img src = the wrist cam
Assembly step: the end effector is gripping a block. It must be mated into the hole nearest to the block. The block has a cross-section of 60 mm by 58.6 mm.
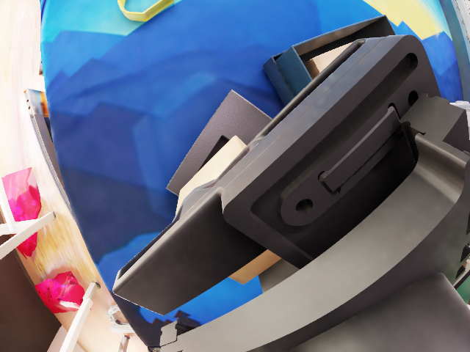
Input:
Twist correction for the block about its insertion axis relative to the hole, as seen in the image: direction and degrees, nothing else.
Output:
counterclockwise 9°
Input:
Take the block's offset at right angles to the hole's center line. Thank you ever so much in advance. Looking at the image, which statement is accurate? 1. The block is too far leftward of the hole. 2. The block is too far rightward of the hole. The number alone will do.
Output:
1
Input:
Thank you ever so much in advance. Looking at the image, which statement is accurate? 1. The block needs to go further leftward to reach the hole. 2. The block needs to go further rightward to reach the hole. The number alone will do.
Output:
2
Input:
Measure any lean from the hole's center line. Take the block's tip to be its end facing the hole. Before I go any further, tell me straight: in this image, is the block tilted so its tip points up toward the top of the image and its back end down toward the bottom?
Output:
Yes
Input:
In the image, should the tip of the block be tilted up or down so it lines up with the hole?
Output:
down
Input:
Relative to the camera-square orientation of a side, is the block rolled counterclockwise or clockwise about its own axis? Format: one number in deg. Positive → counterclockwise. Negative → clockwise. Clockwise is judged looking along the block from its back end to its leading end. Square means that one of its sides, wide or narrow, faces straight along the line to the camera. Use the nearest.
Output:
32
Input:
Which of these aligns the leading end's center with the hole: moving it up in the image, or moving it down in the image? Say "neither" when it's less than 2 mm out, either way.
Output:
down
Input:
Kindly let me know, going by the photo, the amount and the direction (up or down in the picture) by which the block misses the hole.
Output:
Up, 3 mm
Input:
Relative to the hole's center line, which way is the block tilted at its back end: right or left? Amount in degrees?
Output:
1° left
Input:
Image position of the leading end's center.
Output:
x=233, y=187
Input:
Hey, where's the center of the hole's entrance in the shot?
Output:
x=230, y=178
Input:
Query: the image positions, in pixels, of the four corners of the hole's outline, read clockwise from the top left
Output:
x=222, y=134, x=272, y=169, x=237, y=218, x=186, y=188
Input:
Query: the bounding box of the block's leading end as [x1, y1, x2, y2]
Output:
[179, 134, 285, 229]
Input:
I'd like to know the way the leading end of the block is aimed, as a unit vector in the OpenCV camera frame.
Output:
[-0.12, -0.43, 0.89]
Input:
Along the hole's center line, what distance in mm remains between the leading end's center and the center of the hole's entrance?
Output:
Hard to tell when looking along the axis: about 28 to 51 mm. A side view would settle it.
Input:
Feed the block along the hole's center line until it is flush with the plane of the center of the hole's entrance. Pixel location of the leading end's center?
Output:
x=226, y=175
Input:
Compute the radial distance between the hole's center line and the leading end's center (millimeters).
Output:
5
